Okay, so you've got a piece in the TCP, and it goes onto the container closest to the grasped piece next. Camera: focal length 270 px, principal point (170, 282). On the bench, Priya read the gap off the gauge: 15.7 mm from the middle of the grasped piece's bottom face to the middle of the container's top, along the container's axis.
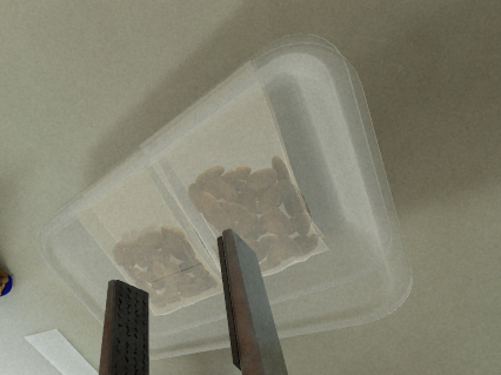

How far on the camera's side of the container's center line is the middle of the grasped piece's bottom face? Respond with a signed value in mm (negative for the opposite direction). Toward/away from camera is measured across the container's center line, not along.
-4.8
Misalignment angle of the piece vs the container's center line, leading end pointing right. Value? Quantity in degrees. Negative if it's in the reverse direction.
5
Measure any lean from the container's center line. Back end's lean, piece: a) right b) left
b
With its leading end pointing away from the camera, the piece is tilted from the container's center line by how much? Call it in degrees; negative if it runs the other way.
-1
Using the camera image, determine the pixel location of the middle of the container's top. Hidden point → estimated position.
(197, 244)
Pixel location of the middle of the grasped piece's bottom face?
(190, 266)
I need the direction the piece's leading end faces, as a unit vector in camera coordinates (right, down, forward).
[0.31, -0.60, 0.74]
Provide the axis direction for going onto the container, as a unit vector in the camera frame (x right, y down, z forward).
[0.23, -0.61, 0.76]
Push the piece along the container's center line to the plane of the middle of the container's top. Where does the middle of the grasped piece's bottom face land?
(194, 250)
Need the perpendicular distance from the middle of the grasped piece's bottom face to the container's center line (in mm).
4.8
